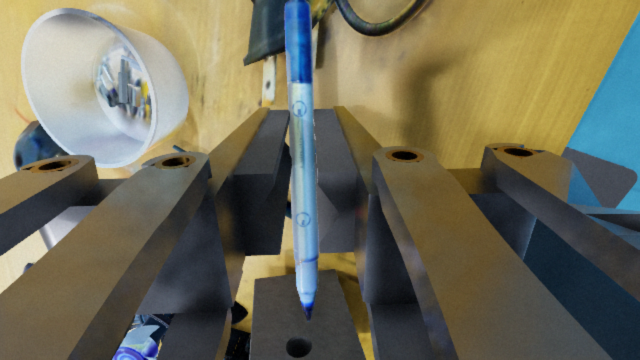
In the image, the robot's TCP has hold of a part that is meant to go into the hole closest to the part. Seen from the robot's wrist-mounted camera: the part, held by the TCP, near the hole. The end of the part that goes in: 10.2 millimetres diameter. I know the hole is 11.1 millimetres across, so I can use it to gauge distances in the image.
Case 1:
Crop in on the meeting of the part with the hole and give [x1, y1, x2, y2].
[220, 200, 380, 360]
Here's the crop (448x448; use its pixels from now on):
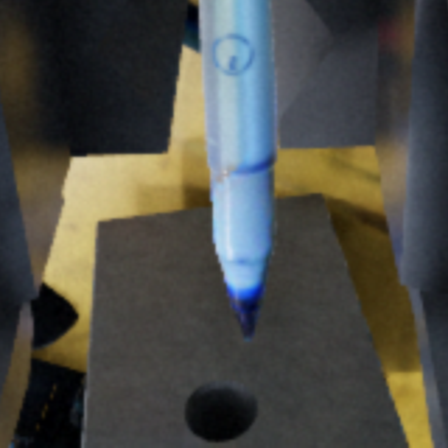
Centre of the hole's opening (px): (221, 409)
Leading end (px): (248, 340)
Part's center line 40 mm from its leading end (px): (239, 82)
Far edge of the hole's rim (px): (219, 379)
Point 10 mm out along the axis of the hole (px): (217, 358)
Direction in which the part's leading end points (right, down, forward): [0.03, 0.99, 0.15]
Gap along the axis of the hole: 12.0 mm
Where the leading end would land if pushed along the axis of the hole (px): (251, 402)
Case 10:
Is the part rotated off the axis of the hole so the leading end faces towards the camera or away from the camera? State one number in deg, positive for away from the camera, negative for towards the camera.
-11
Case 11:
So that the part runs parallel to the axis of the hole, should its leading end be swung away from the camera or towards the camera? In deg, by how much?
Away, 11°
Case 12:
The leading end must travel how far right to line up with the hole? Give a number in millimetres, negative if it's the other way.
-4.8
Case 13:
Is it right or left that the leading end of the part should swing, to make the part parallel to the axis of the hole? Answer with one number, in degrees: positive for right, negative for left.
1
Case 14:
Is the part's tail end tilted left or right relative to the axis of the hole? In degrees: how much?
Right, 1°
